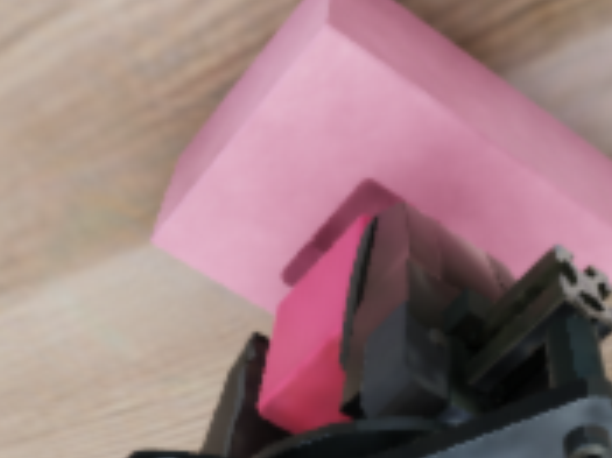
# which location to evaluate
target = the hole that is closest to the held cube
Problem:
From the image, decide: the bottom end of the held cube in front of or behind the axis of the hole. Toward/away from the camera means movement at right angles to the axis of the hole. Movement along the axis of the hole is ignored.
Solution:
in front
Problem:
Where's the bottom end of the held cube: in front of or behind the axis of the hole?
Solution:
in front
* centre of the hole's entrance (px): (384, 269)
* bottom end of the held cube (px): (380, 300)
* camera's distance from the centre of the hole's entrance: 19.6 cm
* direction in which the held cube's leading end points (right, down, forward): [0.02, -0.47, 0.88]
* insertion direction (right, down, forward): [0.00, -0.48, 0.88]
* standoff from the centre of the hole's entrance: 13.6 mm
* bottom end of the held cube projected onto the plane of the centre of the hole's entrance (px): (381, 256)
